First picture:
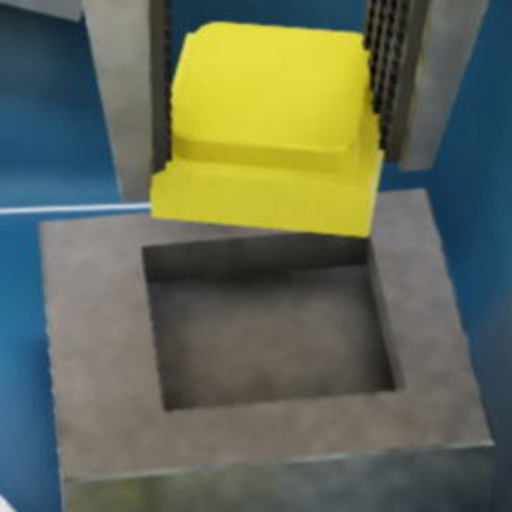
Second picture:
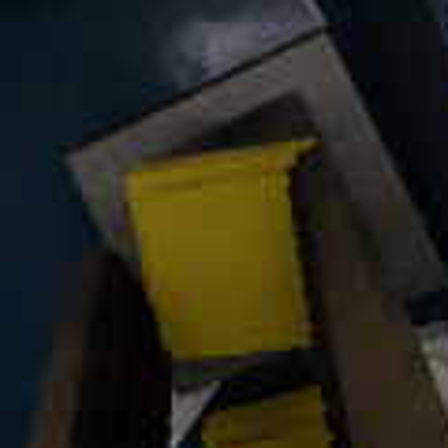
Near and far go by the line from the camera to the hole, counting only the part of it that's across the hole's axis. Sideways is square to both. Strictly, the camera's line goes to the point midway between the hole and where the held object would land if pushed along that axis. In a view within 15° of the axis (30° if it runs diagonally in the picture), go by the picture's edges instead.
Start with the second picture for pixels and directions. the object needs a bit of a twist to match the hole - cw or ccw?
ccw
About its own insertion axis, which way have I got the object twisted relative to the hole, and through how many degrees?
Clockwise, through 16.3 degrees.
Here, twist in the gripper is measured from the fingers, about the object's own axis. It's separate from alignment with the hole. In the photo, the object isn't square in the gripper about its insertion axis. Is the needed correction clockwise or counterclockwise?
Counterclockwise
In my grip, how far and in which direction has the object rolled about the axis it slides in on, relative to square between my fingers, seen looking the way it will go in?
16.7° clockwise
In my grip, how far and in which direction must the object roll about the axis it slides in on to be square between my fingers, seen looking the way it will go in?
16.7° counterclockwise
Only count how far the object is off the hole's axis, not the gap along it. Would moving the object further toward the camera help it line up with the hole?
No
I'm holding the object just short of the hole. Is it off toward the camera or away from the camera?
It's off toward the camera.
